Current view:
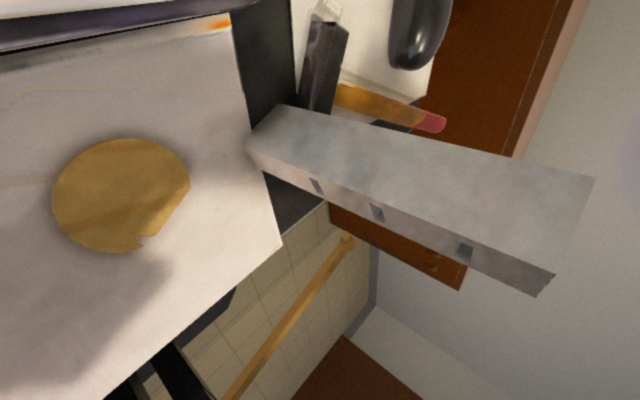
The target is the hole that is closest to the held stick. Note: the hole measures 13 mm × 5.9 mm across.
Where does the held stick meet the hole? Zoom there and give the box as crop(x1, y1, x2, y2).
crop(260, 170, 420, 330)
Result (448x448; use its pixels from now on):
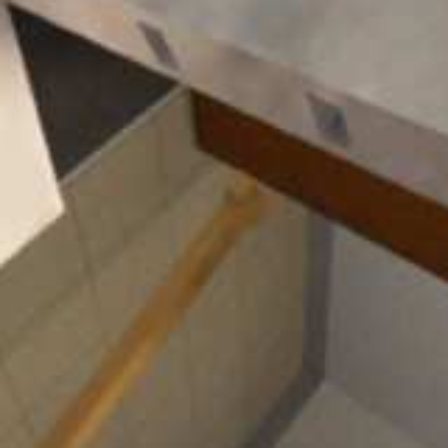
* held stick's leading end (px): [256, 189]
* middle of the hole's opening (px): [329, 122]
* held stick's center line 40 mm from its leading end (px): [82, 422]
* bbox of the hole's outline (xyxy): [305, 92, 352, 151]
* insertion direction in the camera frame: [0.59, -0.75, 0.30]
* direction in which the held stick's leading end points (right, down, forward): [0.61, -0.75, 0.24]
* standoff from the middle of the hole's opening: 15.4 mm
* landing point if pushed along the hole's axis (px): [313, 109]
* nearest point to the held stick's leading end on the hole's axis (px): [273, 202]
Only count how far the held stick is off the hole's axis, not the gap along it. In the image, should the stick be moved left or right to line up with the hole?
Right
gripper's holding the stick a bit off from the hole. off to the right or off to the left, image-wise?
to the left
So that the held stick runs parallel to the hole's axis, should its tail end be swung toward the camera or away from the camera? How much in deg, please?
toward, 4°
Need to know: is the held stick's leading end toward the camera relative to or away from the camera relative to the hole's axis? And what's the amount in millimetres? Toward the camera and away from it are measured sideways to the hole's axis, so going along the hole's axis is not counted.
toward, 0.6 mm
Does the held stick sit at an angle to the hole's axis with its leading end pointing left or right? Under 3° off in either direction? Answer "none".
none
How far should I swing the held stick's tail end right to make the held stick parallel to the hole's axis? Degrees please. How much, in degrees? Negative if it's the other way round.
1
